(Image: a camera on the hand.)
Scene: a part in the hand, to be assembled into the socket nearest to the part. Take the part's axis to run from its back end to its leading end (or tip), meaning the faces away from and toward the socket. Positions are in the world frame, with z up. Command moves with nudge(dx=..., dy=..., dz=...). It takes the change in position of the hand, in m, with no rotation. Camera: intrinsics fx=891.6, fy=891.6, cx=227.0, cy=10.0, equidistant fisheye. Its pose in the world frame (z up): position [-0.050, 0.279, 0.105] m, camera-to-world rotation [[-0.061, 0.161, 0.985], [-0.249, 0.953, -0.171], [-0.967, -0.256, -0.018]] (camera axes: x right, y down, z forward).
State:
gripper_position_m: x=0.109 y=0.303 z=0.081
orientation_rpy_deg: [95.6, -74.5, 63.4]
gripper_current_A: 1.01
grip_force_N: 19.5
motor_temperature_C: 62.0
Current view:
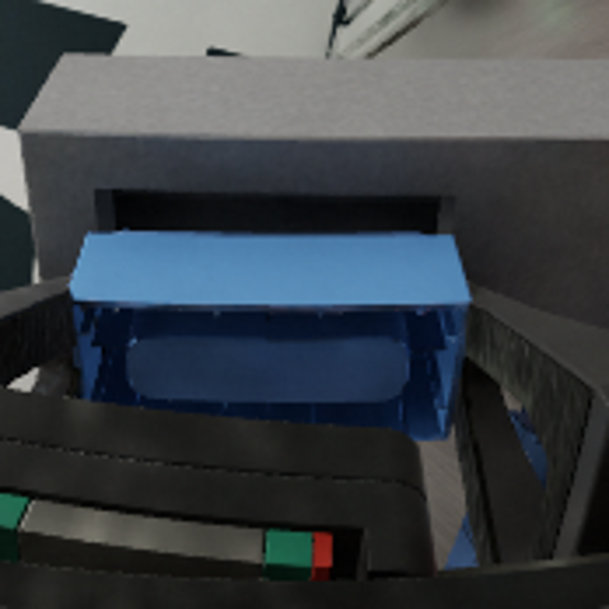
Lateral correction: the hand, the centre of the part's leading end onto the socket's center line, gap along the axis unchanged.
nudge(dx=-0.001, dy=-0.002, dz=0.000)
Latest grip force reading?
19.5 N
